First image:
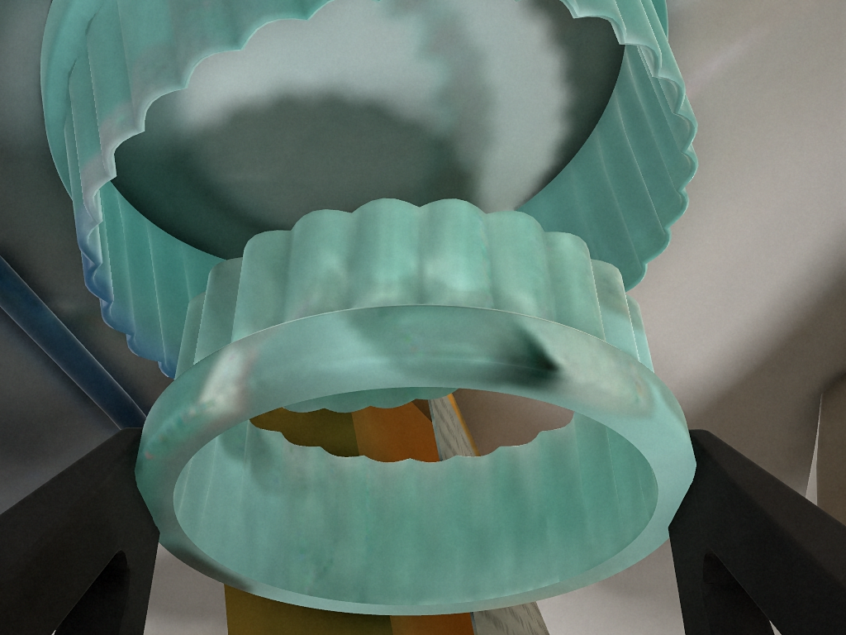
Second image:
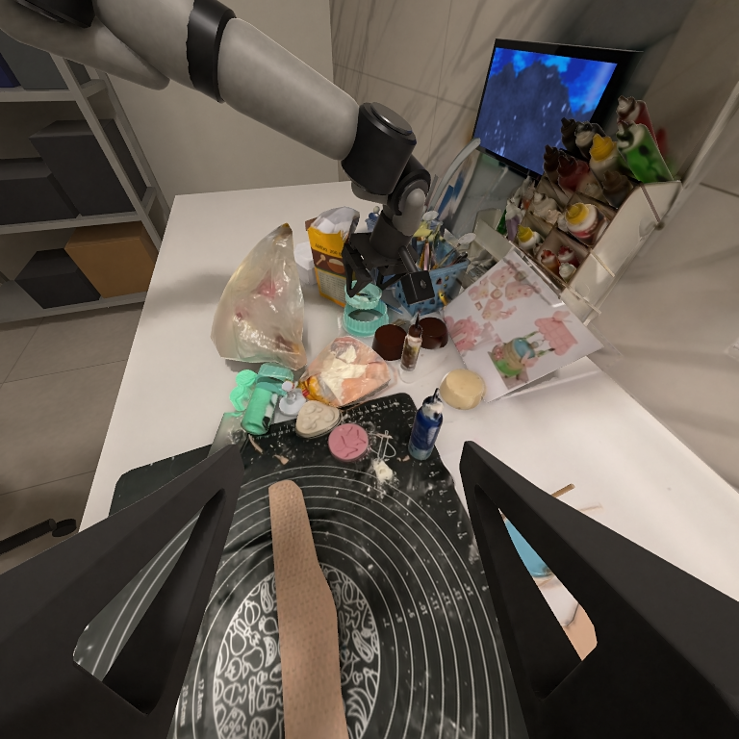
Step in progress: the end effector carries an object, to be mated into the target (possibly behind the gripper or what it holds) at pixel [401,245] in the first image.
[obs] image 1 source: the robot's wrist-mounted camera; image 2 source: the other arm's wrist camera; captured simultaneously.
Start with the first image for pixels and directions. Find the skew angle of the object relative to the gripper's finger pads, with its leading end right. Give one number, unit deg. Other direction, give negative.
-1

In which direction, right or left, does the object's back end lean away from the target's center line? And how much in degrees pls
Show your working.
Leading end at (413, 355)
20 mm back along its center line: (415, 486)
If it were straight, that would be at (445, 482)
The difference has a component of 29.5 px left
At about 7.99 px/mm, that's 29.5 / 7.99 = 3.7 mm
Its back end leans asin(3.7 / 20) = 11° that way, so its leading end points right
So: left, 11°

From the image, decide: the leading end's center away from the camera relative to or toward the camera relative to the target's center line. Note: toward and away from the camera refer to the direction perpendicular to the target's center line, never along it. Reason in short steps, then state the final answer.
The first image: leading end at (413, 355), target at (401, 245)
The second image: leading end at (361, 300), target at (365, 308)
Let g be the gap along the axis, d the offset away from the first image's camera, and s the offset to the right in the first image
s ≈ -2.1 mm
In the first image it looks 15.0 mm out along the axis: 0.75 g + 0.66 d + 0.01 s = 15.0
In the second image it looks -7.2 mm across the axis (right is positive): -0.72 d - 0.7 s = -7.2
Solving: g = 9.4 mm, d = 12.0 mm
So: away

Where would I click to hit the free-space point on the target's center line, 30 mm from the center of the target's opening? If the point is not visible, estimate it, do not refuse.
(451, 436)

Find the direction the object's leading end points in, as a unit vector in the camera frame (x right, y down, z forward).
[-0.02, -0.80, 0.60]

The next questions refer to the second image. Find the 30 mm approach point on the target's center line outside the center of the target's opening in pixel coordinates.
(365, 294)

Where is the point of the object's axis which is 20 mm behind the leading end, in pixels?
(363, 291)

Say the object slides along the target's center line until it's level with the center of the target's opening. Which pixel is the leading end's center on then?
(361, 304)

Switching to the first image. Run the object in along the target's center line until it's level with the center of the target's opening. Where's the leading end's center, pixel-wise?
(401, 304)
